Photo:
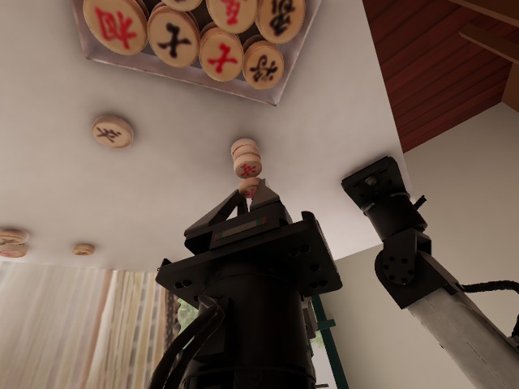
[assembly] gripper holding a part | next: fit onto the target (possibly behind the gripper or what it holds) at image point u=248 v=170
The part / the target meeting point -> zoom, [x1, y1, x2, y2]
[180, 130, 280, 230]
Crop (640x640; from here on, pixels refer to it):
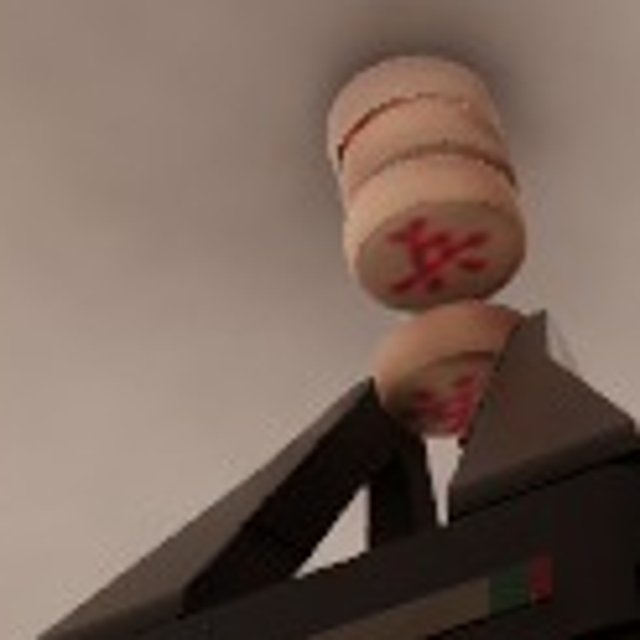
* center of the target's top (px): (441, 262)
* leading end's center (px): (456, 345)
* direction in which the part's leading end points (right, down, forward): [-0.19, -0.85, 0.49]
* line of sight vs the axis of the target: 48.6 deg
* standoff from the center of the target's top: 2.3 mm
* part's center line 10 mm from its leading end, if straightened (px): (466, 395)
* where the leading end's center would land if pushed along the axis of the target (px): (453, 334)
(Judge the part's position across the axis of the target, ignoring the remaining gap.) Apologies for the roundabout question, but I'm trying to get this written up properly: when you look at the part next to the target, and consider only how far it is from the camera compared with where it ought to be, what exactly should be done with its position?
Move it closer to the camera
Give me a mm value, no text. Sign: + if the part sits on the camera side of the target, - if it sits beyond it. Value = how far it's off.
-17.1
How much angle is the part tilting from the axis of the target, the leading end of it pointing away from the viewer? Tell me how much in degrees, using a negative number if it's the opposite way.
-5.2
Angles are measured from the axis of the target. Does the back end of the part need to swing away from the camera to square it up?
No
